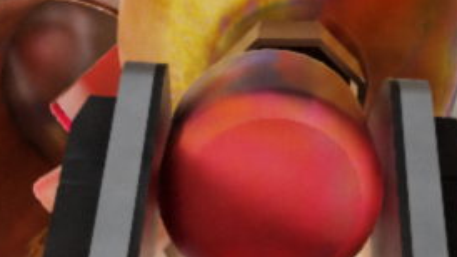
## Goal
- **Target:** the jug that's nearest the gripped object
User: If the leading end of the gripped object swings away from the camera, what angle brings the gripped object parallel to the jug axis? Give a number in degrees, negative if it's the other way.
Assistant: 4

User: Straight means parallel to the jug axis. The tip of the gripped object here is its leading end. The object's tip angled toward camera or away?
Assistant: toward

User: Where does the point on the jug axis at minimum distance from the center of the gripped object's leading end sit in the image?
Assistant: [288, 119]

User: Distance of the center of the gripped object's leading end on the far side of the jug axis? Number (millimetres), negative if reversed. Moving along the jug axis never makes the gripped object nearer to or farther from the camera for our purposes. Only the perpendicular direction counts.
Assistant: 4.2

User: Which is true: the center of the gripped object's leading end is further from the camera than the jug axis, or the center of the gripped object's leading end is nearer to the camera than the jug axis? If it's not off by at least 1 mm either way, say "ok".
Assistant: further

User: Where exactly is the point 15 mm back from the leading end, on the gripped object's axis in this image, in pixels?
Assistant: [271, 180]

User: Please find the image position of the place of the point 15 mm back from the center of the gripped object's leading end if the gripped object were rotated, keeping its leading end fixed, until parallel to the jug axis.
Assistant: [265, 173]

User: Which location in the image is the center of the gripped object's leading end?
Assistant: [268, 141]

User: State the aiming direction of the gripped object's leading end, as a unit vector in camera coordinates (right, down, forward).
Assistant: [-0.06, -0.29, 0.96]

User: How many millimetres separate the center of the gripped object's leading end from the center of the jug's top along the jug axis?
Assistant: 4.1 mm

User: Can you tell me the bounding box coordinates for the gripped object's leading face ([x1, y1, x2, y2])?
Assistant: [169, 47, 365, 227]

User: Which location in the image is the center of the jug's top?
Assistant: [288, 112]

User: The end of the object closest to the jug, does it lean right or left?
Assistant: It leans left.

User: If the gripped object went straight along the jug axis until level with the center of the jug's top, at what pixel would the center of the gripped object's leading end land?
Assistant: [269, 133]
